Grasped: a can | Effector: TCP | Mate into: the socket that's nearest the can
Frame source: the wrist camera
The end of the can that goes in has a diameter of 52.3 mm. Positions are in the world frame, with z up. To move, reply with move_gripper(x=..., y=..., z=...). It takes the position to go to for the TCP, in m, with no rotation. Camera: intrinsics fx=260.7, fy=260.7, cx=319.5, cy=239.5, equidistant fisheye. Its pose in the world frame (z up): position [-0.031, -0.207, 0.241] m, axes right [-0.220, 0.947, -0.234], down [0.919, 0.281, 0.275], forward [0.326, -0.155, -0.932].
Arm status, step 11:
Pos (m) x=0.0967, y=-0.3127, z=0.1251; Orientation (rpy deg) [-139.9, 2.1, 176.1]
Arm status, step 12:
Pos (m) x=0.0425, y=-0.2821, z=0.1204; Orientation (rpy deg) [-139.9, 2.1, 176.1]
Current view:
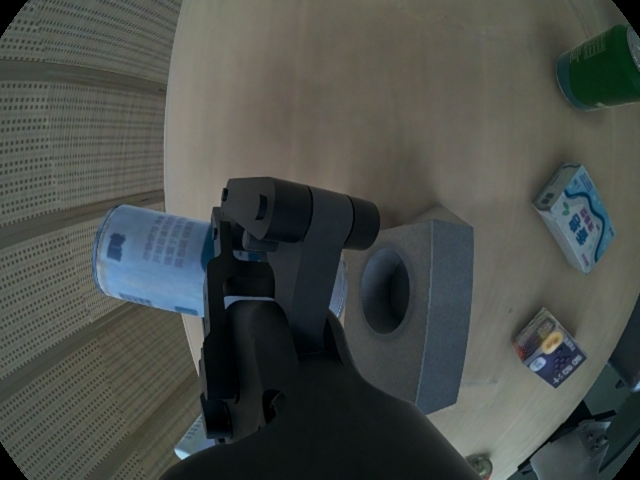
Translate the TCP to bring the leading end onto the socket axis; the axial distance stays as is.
move_gripper(x=0.0354, y=-0.2761, z=0.1307)
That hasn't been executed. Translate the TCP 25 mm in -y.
move_gripper(x=0.0425, y=-0.3071, z=0.1204)
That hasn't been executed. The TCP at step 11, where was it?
x=0.0967, y=-0.3127, z=0.1251
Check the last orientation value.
[-139.9, 2.1, 176.1]
